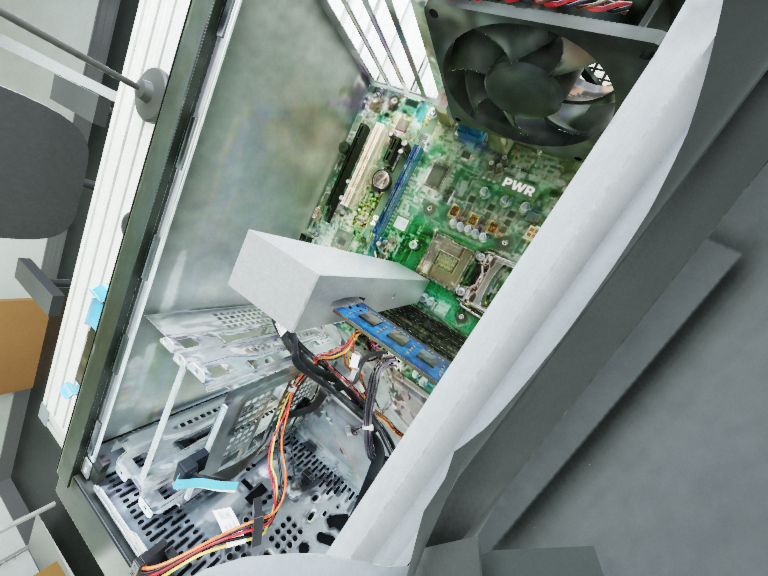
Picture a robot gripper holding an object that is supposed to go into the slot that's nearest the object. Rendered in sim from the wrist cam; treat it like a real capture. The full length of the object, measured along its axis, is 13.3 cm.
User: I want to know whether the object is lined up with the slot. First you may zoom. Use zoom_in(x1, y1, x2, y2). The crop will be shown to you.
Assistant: zoom_in(290, 260, 480, 450)
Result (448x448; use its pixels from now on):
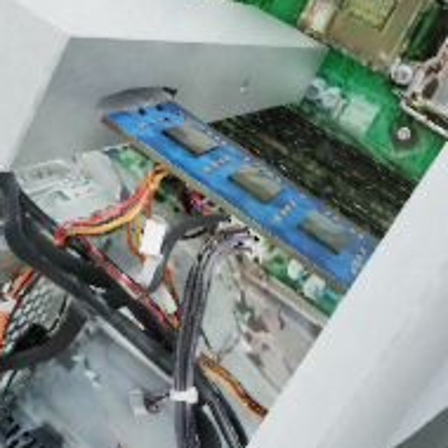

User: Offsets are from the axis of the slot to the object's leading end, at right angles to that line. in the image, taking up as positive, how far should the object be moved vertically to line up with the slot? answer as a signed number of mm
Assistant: +2.1 mm

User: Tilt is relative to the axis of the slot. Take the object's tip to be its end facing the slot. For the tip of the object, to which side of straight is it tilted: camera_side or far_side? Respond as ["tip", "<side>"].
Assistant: ["tip", "camera_side"]
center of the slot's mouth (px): (140, 97)
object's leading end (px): (140, 110)
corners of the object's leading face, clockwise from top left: (103, 115), (173, 100), (170, 105), (100, 121)
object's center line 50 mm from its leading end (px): (358, 261)
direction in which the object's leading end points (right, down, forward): [-0.81, -0.52, 0.27]
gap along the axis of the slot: 1.5 mm
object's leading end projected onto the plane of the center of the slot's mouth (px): (134, 106)
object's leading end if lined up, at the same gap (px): (146, 101)
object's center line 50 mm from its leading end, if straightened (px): (362, 257)
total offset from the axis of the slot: 2.1 mm
